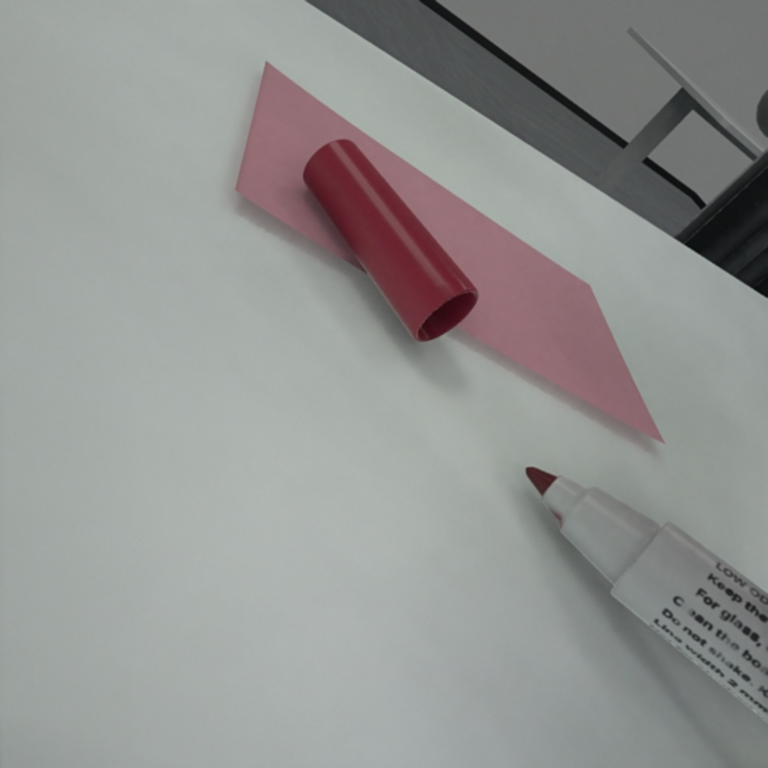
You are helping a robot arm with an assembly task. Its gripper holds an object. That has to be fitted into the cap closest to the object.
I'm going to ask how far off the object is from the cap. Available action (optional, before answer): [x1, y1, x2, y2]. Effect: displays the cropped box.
[328, 240, 768, 680]
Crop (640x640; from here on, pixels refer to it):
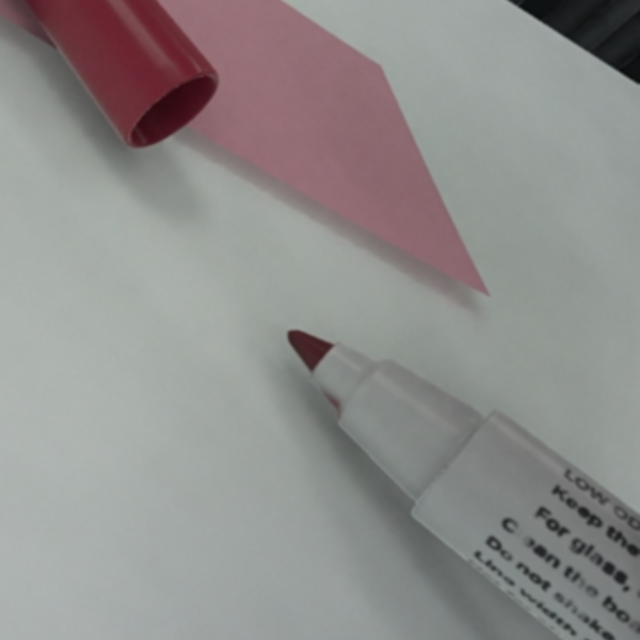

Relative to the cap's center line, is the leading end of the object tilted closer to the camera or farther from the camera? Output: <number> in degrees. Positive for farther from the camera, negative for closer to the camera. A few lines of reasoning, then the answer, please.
If it were straight, the object would be seen about 82° from end-on
It's seen about 79° from end-on
Its rear end leans 82 - 79 = 3° closer to the camera, so its leading end points farther from the camera
Answer: 3

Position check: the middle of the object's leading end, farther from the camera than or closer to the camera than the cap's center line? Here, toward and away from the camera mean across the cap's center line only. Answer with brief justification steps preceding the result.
Leading end at (286, 330), cap at (173, 111)
Gap along the axis ≈ 32.2 mm
Pushed straight in, it lands at (144, 141)
Its miss has a component of 5.8 px farther from the camera
Scale that way ≈ 2.48 px/mm
Offset = 5.8 / 2.48 = 2.3 mm
Answer: farther

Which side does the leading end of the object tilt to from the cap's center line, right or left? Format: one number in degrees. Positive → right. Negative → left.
-15

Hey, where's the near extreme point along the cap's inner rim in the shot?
(163, 96)

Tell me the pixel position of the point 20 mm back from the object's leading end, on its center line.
(417, 432)

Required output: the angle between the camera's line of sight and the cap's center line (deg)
70

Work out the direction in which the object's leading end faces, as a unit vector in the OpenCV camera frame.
[-0.72, -0.58, 0.38]

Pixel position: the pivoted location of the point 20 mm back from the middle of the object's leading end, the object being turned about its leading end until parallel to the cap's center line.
(385, 462)
